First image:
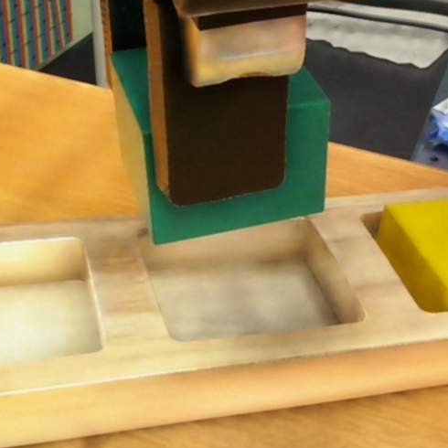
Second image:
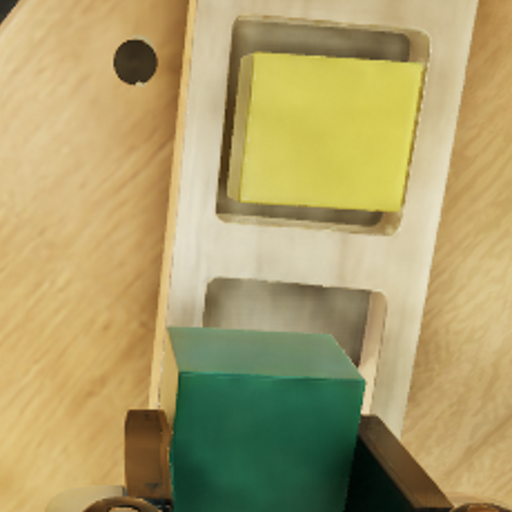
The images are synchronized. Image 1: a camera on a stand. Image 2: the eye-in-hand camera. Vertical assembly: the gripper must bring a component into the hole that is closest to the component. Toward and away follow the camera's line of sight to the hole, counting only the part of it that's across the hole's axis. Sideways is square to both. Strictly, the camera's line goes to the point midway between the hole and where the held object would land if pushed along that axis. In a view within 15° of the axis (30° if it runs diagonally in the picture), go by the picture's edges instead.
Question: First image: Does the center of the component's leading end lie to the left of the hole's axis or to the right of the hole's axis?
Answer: Left
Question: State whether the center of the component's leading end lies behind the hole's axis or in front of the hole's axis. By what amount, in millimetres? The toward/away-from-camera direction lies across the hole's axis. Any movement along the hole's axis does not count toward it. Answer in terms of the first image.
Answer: 9.7 mm behind
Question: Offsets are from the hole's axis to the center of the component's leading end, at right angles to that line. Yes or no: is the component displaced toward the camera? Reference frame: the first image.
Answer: No
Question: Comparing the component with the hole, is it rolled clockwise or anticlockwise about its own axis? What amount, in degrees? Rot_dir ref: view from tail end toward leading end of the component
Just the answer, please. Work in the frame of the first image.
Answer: 1° anticlockwise
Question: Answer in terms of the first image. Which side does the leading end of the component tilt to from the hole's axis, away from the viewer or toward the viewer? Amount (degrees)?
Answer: 4° away
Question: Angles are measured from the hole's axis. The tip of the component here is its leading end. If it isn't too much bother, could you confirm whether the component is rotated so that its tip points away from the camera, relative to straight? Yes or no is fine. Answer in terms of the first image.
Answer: Yes
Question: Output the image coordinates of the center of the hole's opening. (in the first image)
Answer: (247, 274)
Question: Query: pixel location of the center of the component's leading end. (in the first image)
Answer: (219, 185)
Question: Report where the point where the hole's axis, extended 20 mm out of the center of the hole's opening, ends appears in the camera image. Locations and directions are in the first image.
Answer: (255, 187)
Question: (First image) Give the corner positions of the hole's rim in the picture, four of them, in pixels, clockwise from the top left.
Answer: (134, 231), (309, 217), (371, 321), (171, 344)
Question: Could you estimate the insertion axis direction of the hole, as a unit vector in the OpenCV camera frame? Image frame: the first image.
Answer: [-0.08, 0.76, 0.65]
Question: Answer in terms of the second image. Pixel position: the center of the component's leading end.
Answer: (239, 409)
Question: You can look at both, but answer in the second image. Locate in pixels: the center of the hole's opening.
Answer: (285, 375)
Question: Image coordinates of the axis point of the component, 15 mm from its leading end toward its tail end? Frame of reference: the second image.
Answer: (252, 443)
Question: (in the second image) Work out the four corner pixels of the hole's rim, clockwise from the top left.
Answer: (207, 275), (390, 291), (359, 468), (186, 455)
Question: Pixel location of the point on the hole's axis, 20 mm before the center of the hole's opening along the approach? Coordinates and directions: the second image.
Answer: (305, 404)
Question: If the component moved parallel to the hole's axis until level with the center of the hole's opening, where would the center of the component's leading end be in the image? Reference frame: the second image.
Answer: (230, 388)
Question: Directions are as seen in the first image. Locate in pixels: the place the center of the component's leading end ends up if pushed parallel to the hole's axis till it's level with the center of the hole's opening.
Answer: (215, 245)
